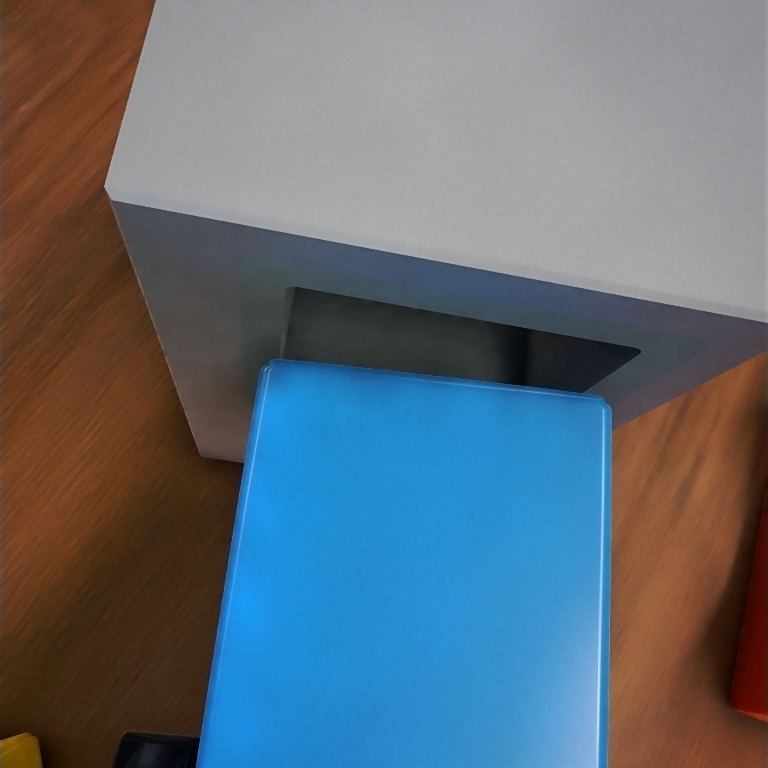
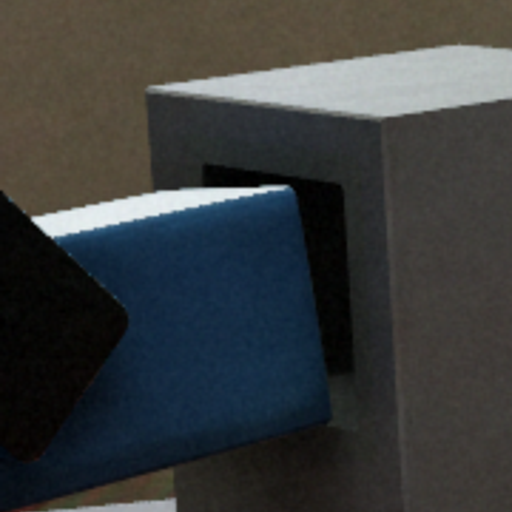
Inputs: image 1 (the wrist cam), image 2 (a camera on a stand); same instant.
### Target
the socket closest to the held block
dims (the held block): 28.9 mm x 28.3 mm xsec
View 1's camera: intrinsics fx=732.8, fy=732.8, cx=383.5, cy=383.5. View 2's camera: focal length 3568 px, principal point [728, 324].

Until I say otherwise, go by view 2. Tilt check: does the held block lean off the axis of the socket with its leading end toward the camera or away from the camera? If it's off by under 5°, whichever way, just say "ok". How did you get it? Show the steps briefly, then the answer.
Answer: Leading end at [250, 303]
10 mm back along its center line: [182, 320]
If it were straight, that would be at [181, 316]
The difference has a component of 0.5 px toward the camera
At about 4.54 px/mm, that's 0.5 / 4.54 = 0.1 mm
Its back end leans asin(0.1 / 10) = 1° that way, so its leading end points away from the camera
=> ok
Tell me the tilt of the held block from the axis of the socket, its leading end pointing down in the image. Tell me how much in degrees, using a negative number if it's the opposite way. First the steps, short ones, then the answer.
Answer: Leading end at [250, 303]
10 mm back along its center line: [182, 320]
If it were straight, that would be at [181, 316]
The difference has a component of 3.8 px down in the image
At about 8.4 px/mm, that's 3.8 / 8.4 = 0.5 mm
Its back end leans asin(0.5 / 10) = 3° that way, so its leading end points up in the image
=> -3
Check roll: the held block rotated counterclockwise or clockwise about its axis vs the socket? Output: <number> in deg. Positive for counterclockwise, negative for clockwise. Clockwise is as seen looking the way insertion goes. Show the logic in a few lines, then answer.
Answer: Across its leading end, its midline runs from [231, 186] to [270, 419]
Matched to the socket, that would run from [238, 187] to [262, 418]
So it's rolled about 6° counterclockwise
=> 6
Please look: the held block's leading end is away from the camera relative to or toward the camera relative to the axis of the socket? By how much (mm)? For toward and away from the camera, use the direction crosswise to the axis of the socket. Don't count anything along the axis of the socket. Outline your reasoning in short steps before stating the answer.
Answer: View 2: leading end at [250, 303], socket at [278, 295]
View 1: leading end at [421, 415], socket at [429, 376]
Let g be the gap along the axis, d the offset away from view 2's camera, and s the offset downward in view 2
s ≈ 0.4 mm
In view 2 it looks 3.5 mm out along the axis: 0.83 g + 0.56 d = 3.5
In view 1 it looks -0.4 mm across the axis (right is positive): -1.0 d + 0.03 s = -0.4
Solving: g = 3.9 mm, d = 0.4 mm
=> away, 0.4 mm
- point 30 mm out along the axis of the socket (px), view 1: [395, 706]
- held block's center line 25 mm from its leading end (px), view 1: [395, 690]
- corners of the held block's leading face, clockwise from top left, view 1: [259, 352], [617, 393], [529, 457], [287, 429]
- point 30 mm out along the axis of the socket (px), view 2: [66, 334]
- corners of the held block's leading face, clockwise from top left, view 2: [165, 189], [300, 184], [339, 422], [204, 416]
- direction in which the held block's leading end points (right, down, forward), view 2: [0.72, -0.20, 0.66]
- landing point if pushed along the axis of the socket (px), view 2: [277, 298]
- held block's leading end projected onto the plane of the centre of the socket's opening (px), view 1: [425, 377]
